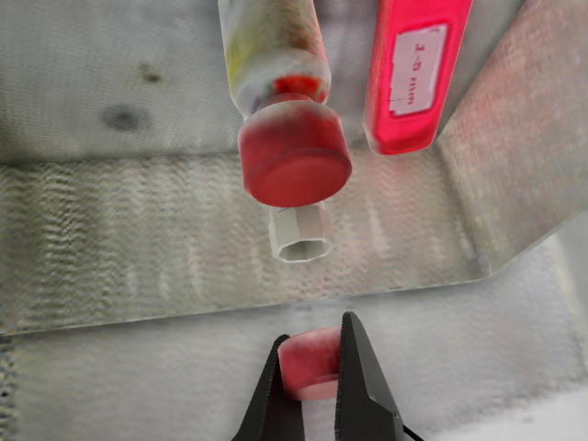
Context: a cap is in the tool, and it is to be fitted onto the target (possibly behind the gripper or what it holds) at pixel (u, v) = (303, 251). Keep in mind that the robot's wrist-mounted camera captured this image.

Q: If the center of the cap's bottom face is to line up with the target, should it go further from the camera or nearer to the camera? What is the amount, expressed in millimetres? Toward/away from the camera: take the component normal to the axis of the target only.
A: nearer, 7 mm

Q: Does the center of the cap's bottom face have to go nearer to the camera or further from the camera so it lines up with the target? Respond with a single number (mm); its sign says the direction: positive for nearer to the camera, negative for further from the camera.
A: 7

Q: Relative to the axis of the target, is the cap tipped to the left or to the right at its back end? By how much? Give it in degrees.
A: right, 1 deg

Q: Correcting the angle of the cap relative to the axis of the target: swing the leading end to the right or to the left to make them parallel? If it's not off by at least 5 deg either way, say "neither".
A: neither

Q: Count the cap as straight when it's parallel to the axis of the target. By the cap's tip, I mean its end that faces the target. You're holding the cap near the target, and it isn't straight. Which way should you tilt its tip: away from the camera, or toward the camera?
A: toward

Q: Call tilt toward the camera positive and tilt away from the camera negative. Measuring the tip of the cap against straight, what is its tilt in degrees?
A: -5°
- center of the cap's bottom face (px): (319, 341)
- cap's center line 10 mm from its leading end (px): (326, 378)
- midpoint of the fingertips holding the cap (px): (318, 324)
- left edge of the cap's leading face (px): (277, 349)
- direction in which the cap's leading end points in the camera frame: [-0.16, -0.85, 0.51]
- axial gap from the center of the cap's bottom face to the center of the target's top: 24 mm
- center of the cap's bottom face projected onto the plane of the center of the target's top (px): (304, 259)
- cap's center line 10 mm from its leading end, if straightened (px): (325, 379)
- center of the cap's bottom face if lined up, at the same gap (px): (318, 336)
